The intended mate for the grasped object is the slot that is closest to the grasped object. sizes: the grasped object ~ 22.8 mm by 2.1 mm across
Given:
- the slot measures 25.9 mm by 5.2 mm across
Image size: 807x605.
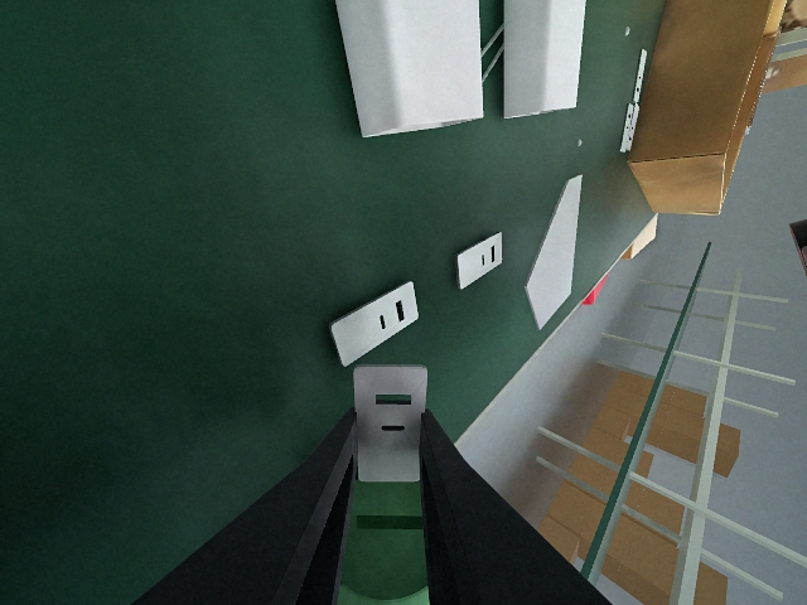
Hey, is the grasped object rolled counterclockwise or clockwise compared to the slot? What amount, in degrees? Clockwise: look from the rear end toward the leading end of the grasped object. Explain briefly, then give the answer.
Across its leading end, its midline runs from [359, 479] to [419, 479]
Matched to the slot, that would run from [359, 478] to [419, 479]
So it's rolled about 2° counterclockwise
Final answer: Counterclockwise, 2°

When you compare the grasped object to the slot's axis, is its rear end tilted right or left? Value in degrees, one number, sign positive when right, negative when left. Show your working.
Leading end at [389, 479]
50 mm back along its center line: [390, 368]
If it were straight, that would be at [388, 358]
The difference has a component of 2.3 px right
At about 3.16 px/mm, that's 2.3 / 3.16 = 0.7 mm
Its rear end leans asin(0.7 / 50) = 1° that way, so its leading end points left
Final answer: 1

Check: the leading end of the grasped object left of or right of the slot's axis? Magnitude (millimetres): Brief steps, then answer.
Leading end at [389, 479], slot at [389, 522]
Gap along the axis ≈ 18.2 mm
Pushed straight in, it lands at [389, 515]
Its miss has a component of 0.8 px right
Scale that way ≈ 2.59 px/mm
Offset = 0.8 / 2.59 = 0.3 mm
Final answer: Right, 0.3 mm

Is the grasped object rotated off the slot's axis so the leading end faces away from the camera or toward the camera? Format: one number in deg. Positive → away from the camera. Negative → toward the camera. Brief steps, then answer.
If it were straight, the grasped object would be seen about 43° from end-on
It's seen about 36° from end-on
Its rear end leans 43 - 36 = 7° toward the camera, so its leading end points away from the camera
Final answer: 7

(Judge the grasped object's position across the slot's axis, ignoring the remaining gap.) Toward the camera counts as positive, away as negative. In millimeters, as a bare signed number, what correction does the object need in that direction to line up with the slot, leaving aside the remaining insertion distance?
2.6

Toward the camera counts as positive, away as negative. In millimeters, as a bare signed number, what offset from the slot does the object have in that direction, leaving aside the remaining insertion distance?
-2.6
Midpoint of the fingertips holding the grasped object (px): [389, 421]
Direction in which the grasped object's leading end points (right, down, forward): [-0.03, 0.92, 0.40]
